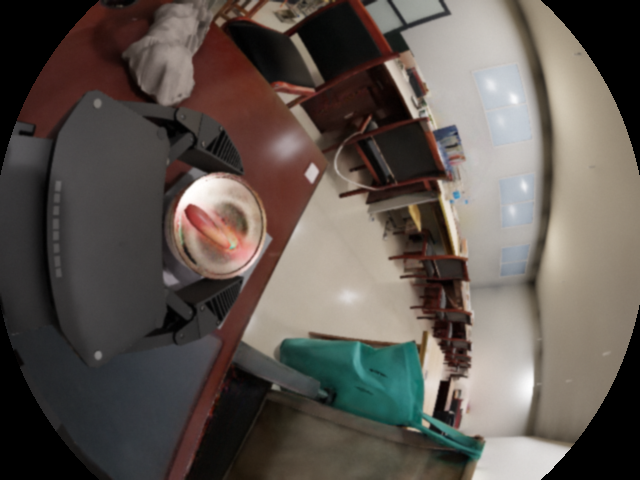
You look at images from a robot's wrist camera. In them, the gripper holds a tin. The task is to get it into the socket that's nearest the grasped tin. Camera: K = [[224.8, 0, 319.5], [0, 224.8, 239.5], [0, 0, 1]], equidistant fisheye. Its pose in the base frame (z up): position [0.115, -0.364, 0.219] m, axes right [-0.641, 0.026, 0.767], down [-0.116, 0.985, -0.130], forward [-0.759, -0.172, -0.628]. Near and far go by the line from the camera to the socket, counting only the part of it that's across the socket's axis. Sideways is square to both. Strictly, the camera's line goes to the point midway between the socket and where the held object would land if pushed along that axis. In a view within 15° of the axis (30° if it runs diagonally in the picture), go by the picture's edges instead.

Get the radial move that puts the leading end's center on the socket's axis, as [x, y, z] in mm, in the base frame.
[-1.4, 14.6, 0.0]
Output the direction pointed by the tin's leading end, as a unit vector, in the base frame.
[0.04, -0.18, -0.98]
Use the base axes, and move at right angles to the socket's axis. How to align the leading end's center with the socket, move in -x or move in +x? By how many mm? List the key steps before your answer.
Move down in the image ≈ 13.6 mm, along [-0.46, 0.89, 0.00]
Move away from the camera ≈ -5.5 mm, along [-0.89, -0.46, 0.00]
x: 13.6 × -0.46 + -5.5 × -0.89 = -1.4 mm
Final answer: -x, 1.4 mm
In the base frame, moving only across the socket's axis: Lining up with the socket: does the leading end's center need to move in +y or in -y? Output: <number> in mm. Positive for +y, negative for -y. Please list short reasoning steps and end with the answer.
Move down in the image ≈ 13.6 mm, along [-0.46, 0.89, 0.00]
Move away from the camera ≈ -5.5 mm, along [-0.89, -0.46, 0.00]
y: 13.6 × 0.89 + -5.5 × -0.46 = 14.6 mm
Final answer: 14.6
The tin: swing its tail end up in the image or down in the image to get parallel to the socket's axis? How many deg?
Up, 10°
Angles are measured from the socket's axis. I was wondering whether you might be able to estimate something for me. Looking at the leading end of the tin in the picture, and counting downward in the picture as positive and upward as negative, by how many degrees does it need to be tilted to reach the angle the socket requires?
+10°
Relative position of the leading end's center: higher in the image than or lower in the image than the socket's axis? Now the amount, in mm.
Higher, 13.6 mm
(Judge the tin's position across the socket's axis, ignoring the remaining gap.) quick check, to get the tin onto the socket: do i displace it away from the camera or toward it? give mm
toward the camera, 5.5 mm
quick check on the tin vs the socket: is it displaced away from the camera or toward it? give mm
away from the camera, 5.5 mm
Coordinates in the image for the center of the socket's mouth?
[204, 244]
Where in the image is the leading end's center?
[207, 225]
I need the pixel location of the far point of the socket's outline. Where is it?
[238, 229]
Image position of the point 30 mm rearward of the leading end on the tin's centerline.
[223, 225]
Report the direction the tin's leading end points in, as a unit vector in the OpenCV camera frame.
[-0.79, -0.05, 0.62]
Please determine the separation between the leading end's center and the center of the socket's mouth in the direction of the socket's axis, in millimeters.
8.9 mm
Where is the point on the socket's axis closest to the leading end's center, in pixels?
[208, 243]
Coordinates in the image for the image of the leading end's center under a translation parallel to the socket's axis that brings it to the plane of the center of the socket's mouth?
[203, 227]
